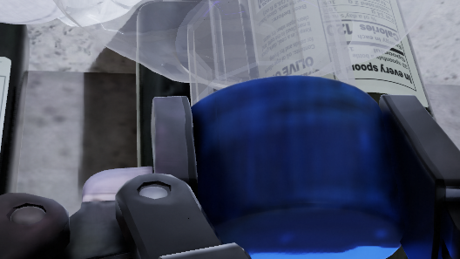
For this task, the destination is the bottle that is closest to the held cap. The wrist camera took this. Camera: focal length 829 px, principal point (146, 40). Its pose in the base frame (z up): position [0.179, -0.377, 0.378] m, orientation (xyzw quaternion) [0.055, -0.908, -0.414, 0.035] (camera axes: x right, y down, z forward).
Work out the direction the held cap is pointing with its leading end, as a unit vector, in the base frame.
[0.01, -0.12, -0.99]
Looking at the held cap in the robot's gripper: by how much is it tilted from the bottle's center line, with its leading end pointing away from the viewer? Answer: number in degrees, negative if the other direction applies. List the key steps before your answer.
If it were straight, the held cap would be seen about 56° from end-on
It's seen about 62° from end-on
Its back end leans 62 - 56 = 6° away from the viewer, so its leading end points toward the viewer
=> -6
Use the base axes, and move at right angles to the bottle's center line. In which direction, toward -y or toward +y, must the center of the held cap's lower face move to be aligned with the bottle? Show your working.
Move to the right ≈ -0.5 mm, along [-0.95, -0.32, 0.00]
Move away from the viewer ≈ 5.4 mm, along [-0.32, 0.95, 0.00]
y: -0.5 × -0.32 + 5.4 × 0.95 = 5.3 mm
=> +y
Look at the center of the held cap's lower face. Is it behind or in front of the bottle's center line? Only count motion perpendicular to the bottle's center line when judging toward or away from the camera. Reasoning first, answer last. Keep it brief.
Leading end at (278, 125), bottle at (273, 112)
Gap along the axis ≈ 7.4 mm
Pushed straight on, it lands at (273, 97)
Its miss has a component of 14.7 px toward the viewer
Scale that way ≈ 2.73 px/mm
Offset = 14.7 / 2.73 = 5.4 mm
=> in front
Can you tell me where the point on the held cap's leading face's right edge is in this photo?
(382, 115)
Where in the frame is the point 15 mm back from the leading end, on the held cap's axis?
(285, 193)
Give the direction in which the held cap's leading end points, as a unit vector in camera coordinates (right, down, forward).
[-0.01, -0.83, 0.56]
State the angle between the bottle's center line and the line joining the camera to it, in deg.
55
